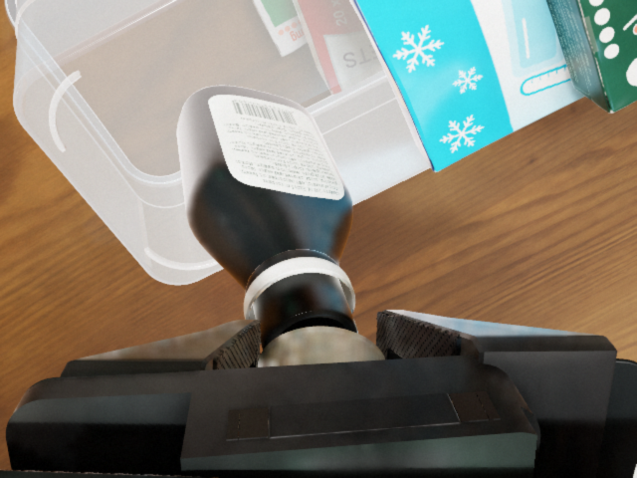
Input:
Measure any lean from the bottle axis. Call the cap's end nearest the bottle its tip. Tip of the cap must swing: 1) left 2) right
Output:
1

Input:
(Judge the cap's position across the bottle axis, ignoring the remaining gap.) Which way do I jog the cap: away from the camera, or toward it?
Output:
away

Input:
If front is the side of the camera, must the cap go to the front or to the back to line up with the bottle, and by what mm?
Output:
To the back, 4.6 mm.
